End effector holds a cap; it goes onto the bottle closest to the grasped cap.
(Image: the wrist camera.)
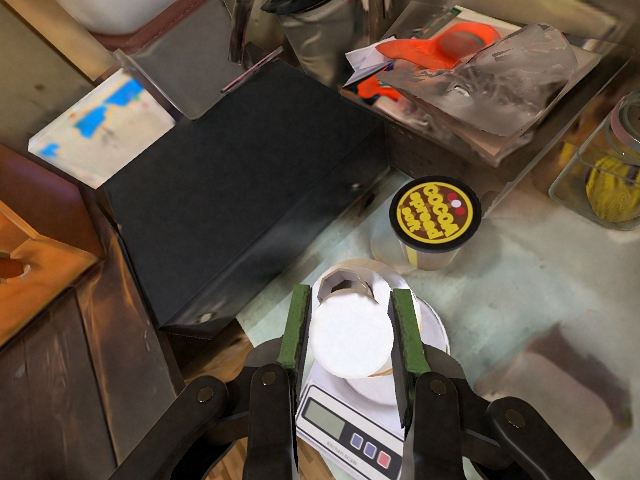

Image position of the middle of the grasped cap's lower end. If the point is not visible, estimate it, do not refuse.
(349, 324)
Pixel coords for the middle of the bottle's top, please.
(342, 292)
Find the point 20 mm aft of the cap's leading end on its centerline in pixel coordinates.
(350, 336)
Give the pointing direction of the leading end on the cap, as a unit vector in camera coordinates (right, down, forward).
[0.09, 0.08, 0.99]
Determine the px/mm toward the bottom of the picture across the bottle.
1.9
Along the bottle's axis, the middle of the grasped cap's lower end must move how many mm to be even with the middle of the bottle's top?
8.3 mm
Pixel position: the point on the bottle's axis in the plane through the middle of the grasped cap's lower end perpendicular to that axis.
(338, 288)
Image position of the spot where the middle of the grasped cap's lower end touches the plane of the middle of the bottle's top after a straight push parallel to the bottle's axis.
(353, 327)
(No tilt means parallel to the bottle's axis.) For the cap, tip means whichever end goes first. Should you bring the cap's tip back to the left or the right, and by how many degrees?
The right, 10.6°
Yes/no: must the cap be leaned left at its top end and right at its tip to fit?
yes
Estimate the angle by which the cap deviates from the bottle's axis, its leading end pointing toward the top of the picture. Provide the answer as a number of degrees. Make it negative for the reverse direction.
20.7
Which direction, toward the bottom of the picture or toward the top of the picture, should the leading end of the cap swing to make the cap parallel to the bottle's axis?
Down
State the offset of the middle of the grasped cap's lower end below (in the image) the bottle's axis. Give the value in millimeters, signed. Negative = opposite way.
17.4
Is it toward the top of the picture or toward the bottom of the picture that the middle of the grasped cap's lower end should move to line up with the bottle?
Up
